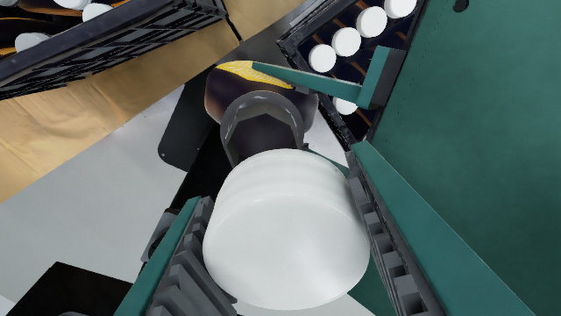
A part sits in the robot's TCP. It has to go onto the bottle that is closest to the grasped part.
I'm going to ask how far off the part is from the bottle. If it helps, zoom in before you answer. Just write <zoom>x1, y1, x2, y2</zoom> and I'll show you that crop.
<zoom>160, 50, 380, 270</zoom>
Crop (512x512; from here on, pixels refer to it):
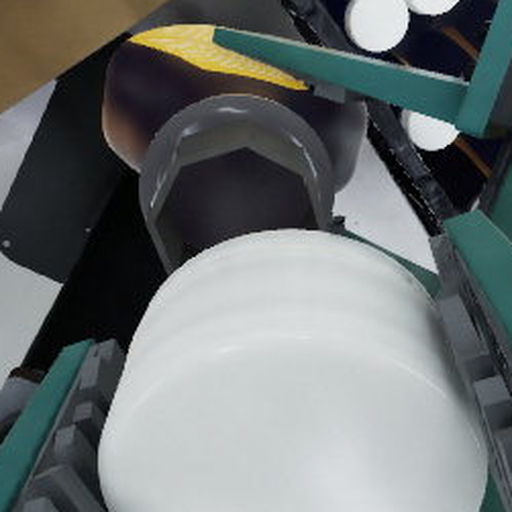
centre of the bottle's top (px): (238, 229)
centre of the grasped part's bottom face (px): (291, 364)
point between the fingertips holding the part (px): (294, 366)
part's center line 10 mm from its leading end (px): (291, 425)
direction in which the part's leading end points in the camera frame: [0.02, -0.48, 0.88]
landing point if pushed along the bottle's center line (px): (271, 244)
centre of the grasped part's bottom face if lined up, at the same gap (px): (243, 346)
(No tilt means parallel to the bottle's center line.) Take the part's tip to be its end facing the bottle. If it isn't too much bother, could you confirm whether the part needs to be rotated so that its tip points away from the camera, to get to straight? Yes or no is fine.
Yes
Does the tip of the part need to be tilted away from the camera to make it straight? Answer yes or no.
yes
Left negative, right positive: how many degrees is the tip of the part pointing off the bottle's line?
6°
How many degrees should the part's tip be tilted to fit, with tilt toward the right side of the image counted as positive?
-6°
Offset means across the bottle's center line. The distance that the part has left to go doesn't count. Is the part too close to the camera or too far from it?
Too far
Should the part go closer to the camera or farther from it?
Closer
